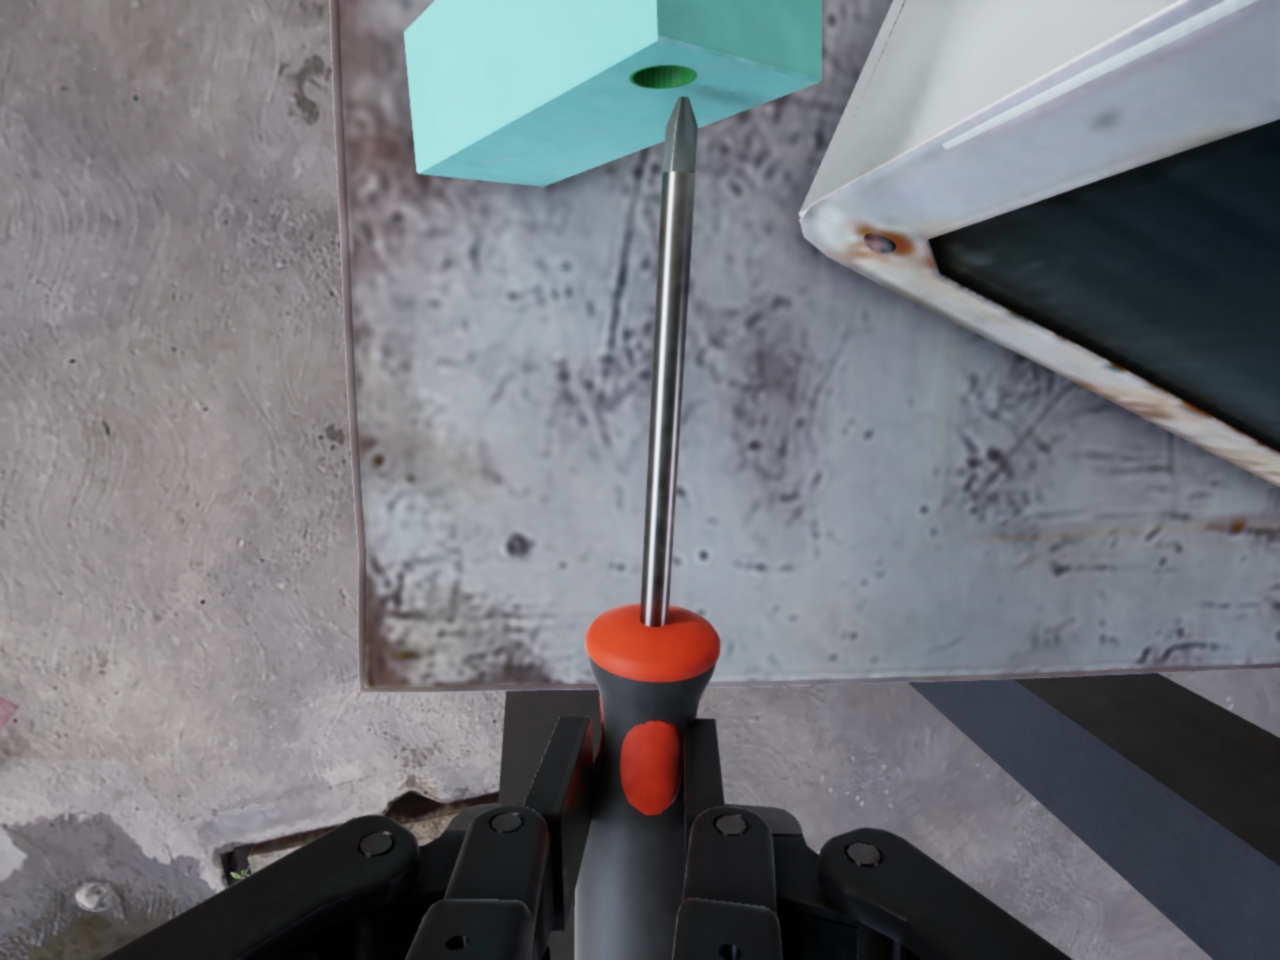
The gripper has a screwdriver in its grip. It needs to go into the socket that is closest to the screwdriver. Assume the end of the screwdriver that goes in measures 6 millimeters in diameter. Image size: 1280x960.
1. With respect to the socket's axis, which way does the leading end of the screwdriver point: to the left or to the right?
Right
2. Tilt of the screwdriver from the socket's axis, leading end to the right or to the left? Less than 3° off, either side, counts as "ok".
Right
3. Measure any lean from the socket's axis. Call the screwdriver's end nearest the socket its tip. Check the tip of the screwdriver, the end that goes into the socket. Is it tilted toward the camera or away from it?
Toward the camera
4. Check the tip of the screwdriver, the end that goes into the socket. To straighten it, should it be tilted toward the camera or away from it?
Away from it
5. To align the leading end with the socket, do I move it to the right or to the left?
Left
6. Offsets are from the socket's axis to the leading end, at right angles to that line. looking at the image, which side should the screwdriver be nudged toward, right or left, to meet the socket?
left
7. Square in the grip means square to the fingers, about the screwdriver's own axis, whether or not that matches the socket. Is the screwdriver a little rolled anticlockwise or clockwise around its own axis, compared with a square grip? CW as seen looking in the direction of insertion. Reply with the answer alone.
Clockwise
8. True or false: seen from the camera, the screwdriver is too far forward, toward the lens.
False
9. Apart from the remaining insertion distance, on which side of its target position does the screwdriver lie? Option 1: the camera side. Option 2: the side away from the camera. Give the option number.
2
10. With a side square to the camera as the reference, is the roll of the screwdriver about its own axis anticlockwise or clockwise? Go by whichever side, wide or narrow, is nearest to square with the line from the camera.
Clockwise
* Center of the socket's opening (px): (663, 77)
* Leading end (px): (683, 97)
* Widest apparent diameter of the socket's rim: 62 px
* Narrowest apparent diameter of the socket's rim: 22 px
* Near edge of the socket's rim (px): (662, 66)
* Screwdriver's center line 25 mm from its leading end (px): (674, 252)
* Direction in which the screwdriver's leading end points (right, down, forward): [0.05, -0.96, -0.27]
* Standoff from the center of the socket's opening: 2.3 mm
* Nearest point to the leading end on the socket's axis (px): (663, 92)
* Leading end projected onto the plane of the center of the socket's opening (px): (683, 82)
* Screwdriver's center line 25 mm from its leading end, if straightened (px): (687, 252)
